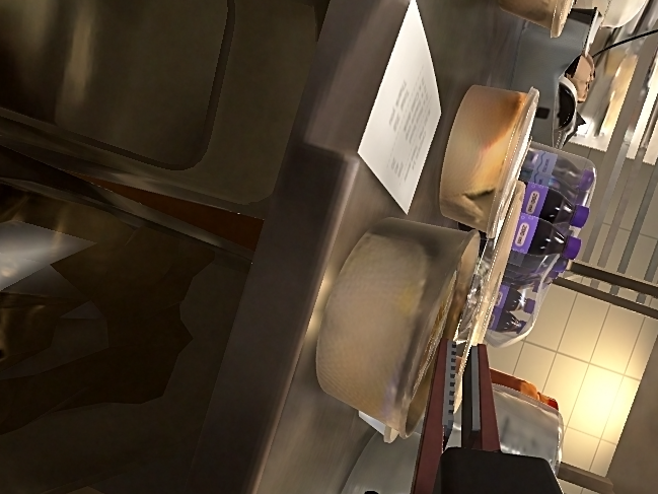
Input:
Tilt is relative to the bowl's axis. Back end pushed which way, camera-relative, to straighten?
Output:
Away from the camera.
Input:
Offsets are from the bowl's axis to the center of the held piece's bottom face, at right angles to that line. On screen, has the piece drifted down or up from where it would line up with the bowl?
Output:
Up
